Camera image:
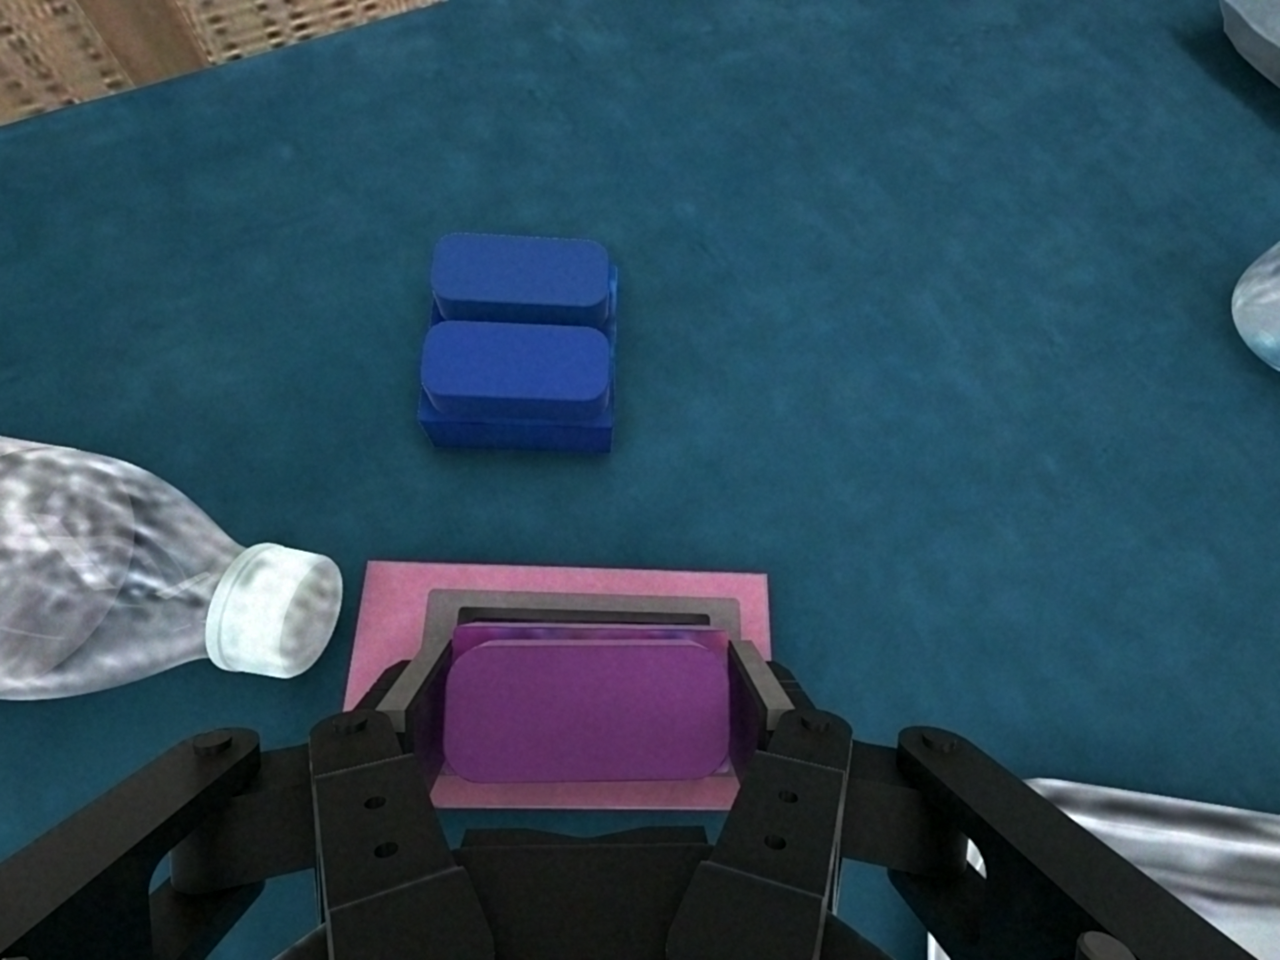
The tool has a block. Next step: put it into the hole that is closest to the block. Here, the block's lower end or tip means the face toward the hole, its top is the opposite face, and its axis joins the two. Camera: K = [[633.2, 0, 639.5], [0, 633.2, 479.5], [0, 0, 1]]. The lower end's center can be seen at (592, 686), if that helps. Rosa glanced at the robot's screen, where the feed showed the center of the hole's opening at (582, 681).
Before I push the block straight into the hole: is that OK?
Not yet. Tilt the block's top 9° toward the top of the picture, pivoting on its lower end. Move the block 2.5 mm to the left. Then guide it straight in.
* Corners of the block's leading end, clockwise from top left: (472, 622), (713, 625), (713, 750), (464, 751)
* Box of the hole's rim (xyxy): [442, 606, 712, 758]
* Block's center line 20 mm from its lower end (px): (592, 699)
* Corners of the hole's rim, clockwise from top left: (458, 606), (709, 613), (712, 758), (442, 755)
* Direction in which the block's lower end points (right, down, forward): [-0.07, 0.18, 0.98]
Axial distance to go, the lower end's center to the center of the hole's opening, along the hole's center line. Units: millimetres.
Unclear when looking along the axis: roughly 0 to 13 mm. A side view would help.
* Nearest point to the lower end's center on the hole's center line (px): (582, 680)
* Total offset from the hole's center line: 2.9 mm
